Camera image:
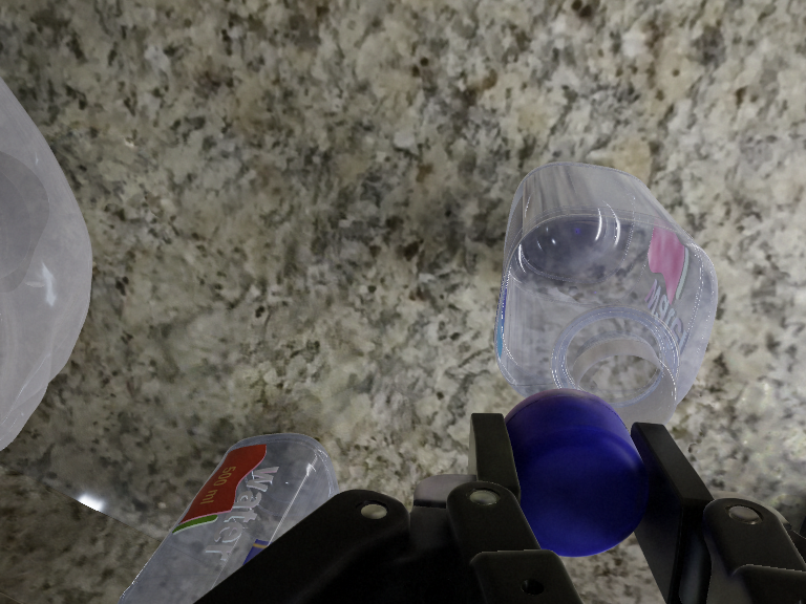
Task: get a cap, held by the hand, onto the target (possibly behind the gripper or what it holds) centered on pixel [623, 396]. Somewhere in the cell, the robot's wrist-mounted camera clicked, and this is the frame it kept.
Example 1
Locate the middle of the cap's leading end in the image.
x=561, y=449

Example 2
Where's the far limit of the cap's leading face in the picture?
x=573, y=508

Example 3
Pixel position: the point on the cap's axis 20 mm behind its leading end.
x=575, y=495

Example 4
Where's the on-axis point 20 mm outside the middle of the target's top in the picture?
x=635, y=438

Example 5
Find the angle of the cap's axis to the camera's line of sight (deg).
28 degrees

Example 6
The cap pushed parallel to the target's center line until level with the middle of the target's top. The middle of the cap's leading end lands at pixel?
x=558, y=424

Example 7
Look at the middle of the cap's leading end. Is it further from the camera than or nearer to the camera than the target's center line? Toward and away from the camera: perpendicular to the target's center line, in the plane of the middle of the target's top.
Further

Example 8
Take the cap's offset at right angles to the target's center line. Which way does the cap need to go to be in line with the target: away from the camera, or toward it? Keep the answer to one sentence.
It needs to go toward the camera.

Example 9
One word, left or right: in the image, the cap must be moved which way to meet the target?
right

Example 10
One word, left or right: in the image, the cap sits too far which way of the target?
left

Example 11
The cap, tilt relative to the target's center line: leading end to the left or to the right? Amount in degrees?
Left, 6 degrees

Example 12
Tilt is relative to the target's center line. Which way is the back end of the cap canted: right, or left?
It's canted right.

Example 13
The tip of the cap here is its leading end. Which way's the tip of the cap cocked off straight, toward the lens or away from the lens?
Away

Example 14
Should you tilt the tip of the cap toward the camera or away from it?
toward
